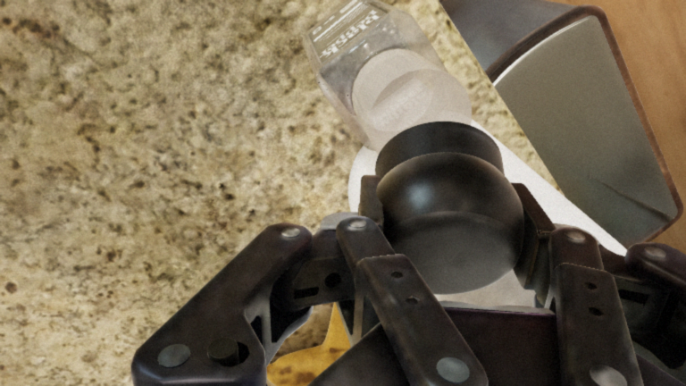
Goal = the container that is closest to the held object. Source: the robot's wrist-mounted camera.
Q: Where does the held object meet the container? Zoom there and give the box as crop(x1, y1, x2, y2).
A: crop(270, 0, 630, 360)
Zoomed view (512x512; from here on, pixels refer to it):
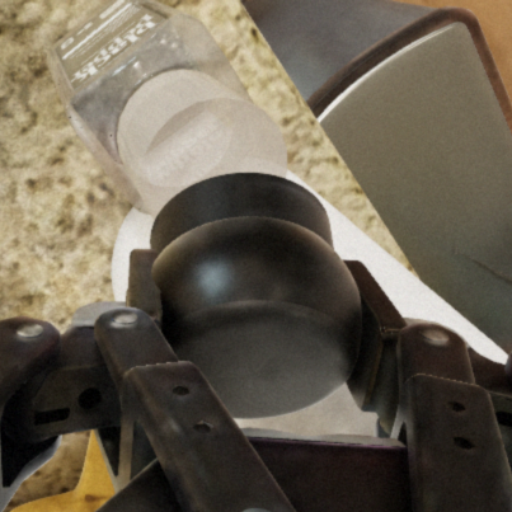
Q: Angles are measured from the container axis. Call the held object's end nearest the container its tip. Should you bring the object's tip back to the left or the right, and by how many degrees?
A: The left, 11.5°
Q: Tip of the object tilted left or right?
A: Right
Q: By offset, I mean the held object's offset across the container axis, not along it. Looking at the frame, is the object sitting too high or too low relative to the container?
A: Too low
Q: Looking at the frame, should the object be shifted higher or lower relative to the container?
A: Higher
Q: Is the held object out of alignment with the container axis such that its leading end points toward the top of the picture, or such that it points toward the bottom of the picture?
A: Up
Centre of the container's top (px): x=214, y=174
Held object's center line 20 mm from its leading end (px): x=243, y=297
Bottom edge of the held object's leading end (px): x=228, y=296
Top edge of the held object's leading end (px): x=250, y=171
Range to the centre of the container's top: 18.5 cm
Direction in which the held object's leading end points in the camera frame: [0.07, -0.75, 0.66]
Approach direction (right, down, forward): [-0.14, -0.45, 0.88]
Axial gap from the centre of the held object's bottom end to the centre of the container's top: 12.3 mm
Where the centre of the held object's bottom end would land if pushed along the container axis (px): x=224, y=222
